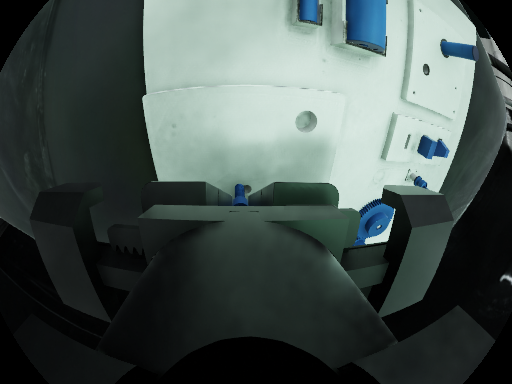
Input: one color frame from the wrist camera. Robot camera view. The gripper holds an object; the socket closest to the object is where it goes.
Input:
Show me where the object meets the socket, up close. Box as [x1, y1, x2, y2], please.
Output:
[210, 130, 310, 230]
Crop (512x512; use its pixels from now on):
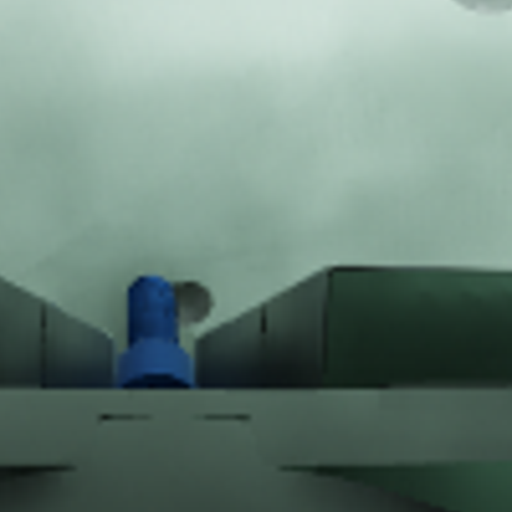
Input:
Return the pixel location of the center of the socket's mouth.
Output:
(185,304)
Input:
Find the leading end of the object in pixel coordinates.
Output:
(150,295)
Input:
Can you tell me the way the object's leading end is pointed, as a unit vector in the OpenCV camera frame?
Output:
[-0.09, -0.58, 0.81]
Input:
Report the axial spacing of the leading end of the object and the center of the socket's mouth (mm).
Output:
1.5 mm
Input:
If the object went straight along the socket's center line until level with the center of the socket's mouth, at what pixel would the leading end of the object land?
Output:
(150,290)
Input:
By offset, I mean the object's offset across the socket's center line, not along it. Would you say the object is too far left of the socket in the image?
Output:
Yes
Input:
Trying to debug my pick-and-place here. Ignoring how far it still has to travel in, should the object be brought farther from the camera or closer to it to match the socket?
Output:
Farther
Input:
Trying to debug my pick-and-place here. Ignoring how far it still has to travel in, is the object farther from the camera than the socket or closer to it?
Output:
Closer
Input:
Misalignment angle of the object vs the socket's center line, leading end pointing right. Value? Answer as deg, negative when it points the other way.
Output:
0
